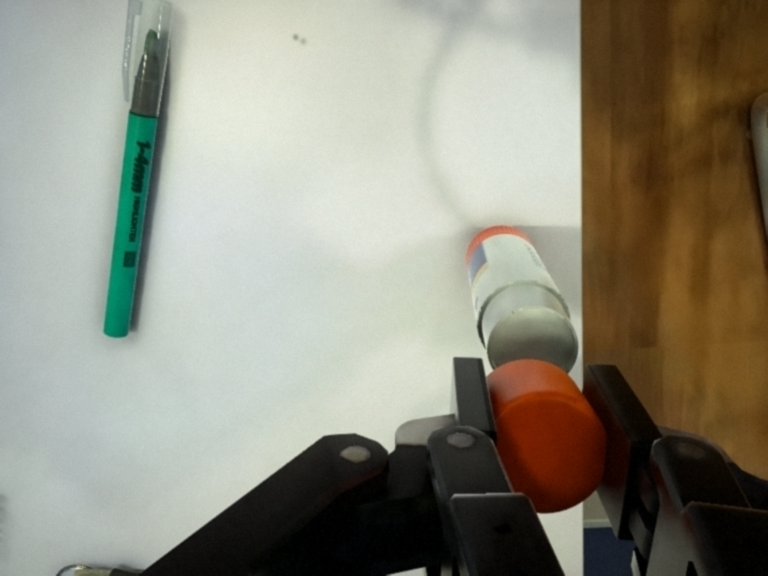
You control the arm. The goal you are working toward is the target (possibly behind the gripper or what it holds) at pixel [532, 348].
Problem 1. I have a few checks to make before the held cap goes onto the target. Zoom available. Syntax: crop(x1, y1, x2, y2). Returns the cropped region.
crop(290, 230, 600, 540)
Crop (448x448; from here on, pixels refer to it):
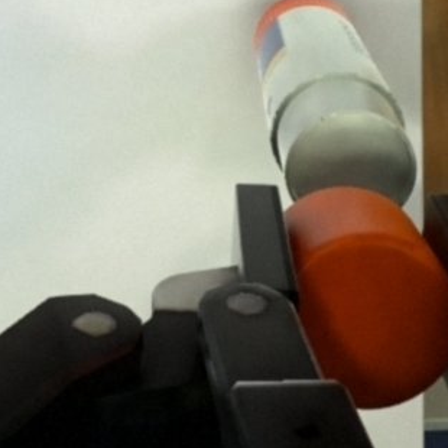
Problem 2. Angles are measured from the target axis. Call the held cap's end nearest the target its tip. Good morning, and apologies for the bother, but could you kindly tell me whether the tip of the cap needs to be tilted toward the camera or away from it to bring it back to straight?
Toward
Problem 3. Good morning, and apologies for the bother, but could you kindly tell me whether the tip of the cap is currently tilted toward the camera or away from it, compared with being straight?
Away
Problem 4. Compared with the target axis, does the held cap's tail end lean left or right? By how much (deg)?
right, 3°
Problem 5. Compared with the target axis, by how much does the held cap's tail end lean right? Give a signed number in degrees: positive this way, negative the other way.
3
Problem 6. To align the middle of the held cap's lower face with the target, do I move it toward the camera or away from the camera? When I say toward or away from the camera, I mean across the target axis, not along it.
toward
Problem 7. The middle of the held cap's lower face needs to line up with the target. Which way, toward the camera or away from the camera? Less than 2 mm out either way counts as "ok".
toward
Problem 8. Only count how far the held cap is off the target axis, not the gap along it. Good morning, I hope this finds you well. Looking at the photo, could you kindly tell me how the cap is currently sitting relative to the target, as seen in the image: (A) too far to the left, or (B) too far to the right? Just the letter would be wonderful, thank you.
A
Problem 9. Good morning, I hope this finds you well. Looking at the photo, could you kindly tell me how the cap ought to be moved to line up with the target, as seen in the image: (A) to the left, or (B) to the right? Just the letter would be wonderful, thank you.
B
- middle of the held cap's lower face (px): [342, 265]
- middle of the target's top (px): [350, 171]
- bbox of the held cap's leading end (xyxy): [261, 186, 425, 341]
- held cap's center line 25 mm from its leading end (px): [367, 325]
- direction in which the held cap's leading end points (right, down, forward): [0.06, -0.17, 0.98]
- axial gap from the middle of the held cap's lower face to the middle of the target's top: 18.5 mm
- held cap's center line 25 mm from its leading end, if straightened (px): [364, 344]
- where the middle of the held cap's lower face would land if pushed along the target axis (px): [330, 219]
